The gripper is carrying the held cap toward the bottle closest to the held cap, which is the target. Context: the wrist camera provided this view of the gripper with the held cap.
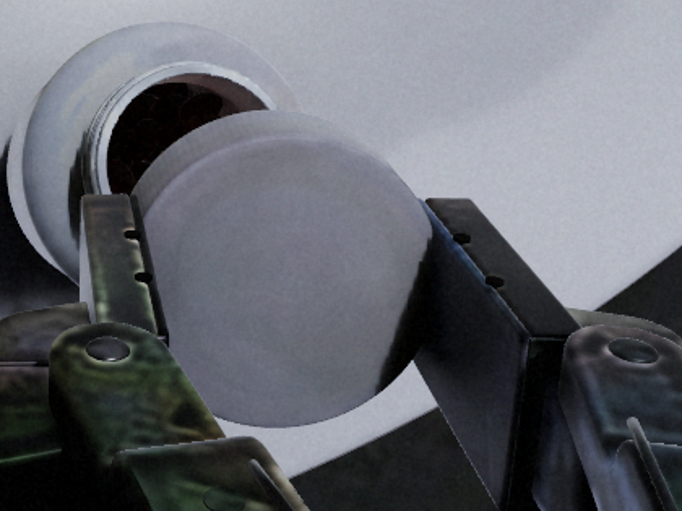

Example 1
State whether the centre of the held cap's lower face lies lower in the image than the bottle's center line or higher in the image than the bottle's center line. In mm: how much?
12.5 mm lower

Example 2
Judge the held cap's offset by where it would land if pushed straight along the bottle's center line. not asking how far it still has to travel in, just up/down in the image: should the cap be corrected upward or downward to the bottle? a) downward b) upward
b

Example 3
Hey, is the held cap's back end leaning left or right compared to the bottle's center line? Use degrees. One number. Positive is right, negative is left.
-2.5

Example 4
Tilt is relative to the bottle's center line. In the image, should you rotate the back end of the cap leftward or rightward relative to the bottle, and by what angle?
Rightward, 2.5°

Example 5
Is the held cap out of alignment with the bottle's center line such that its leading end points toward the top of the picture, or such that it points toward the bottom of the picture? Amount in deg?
19.7° up

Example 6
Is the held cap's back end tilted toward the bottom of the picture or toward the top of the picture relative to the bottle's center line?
Down

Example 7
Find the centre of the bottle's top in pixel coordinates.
x=198, y=165

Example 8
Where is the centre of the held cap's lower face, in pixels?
x=265, y=253

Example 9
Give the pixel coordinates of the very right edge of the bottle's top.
x=300, y=165

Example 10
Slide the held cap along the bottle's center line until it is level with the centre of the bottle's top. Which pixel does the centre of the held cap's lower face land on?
x=199, y=240

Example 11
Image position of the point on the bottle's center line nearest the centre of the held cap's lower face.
x=262, y=158
